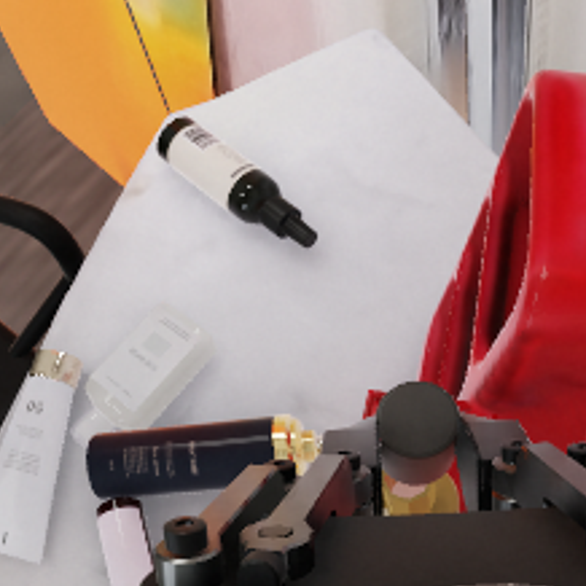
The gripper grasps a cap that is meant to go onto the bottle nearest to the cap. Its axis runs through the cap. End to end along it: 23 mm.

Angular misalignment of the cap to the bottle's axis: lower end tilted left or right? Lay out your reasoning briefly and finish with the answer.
Lower end at (415, 449)
20 mm back along its center line: (417, 422)
If it were straight, that would be at (412, 421)
The difference has a component of 5.4 px right
At about 3.89 px/mm, that's 5.4 / 3.89 = 1.4 mm
Its top leans asin(1.4 / 20) = 4° that way, so its lower end points left
Answer: Left

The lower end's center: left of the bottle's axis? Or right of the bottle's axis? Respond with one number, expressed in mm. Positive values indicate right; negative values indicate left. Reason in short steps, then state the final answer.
Lower end at (415, 449), bottle at (407, 477)
Gap along the axis ≈ 35.9 mm
Pushed straight on, it lands at (421, 491)
Its miss has a component of 12.0 px right
Scale that way ≈ 3.15 px/mm
Offset = 12.0 / 3.15 = 3.8 mm
Answer: 3.8

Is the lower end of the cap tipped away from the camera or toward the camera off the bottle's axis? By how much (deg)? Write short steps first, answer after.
Lower end at (415, 449)
20 mm back along its center line: (417, 422)
If it were straight, that would be at (412, 421)
The difference has a component of 1.9 px toward the camera
At about 3.55 px/mm, that's 1.9 / 3.55 = 0.5 mm
Its top leans asin(0.5 / 20) = 1° that way, so its lower end points away from the camera
Answer: Away, 1°

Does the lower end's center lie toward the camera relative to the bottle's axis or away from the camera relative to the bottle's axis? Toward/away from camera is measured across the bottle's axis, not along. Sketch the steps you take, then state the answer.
Lower end at (415, 449), bottle at (407, 477)
Gap along the axis ≈ 35.9 mm
Pushed straight on, it lands at (421, 491)
Its miss has a component of 15.9 px toward the camera
Scale that way ≈ 2.94 px/mm
Offset = 15.9 / 2.94 = 5.4 mm
Answer: Toward

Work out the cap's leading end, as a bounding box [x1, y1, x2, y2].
[376, 413, 455, 487]

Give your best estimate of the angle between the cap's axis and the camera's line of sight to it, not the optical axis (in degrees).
21°

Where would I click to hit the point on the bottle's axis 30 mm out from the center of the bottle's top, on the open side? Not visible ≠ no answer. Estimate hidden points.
(401, 442)

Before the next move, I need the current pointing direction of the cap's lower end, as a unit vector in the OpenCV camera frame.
[0.05, 0.53, 0.84]

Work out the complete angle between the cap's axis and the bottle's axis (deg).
4°
